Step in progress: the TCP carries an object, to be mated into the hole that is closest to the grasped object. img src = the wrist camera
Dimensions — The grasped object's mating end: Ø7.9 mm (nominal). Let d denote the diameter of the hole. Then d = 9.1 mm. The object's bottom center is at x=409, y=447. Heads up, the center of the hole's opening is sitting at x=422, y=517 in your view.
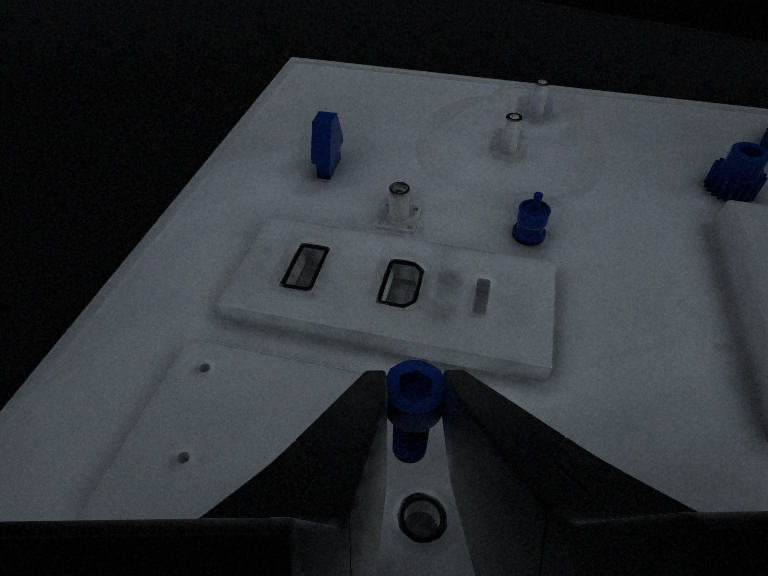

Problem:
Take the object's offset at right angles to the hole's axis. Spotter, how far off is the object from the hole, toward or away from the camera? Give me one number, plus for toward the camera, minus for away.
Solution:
-7 mm
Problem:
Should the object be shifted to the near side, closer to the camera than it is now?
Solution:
Yes
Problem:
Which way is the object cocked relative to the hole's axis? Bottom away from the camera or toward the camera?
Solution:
Away
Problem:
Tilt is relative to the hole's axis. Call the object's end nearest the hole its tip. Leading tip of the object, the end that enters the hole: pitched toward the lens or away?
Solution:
Away
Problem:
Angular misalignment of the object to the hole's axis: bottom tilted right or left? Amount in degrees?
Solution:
Left, 1°
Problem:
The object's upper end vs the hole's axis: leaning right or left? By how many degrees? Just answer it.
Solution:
Right, 1°
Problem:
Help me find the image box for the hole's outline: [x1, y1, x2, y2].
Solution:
[404, 499, 440, 535]
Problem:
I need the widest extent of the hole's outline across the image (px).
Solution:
37 px
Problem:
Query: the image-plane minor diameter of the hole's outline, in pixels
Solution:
35 px
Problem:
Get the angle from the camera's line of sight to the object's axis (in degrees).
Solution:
25°
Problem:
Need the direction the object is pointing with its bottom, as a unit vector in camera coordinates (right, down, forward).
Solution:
[-0.01, 0.66, 0.75]
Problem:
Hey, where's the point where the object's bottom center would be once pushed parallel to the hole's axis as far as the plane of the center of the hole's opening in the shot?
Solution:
x=406, y=489
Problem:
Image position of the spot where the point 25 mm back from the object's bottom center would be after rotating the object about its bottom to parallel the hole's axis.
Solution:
x=413, y=389
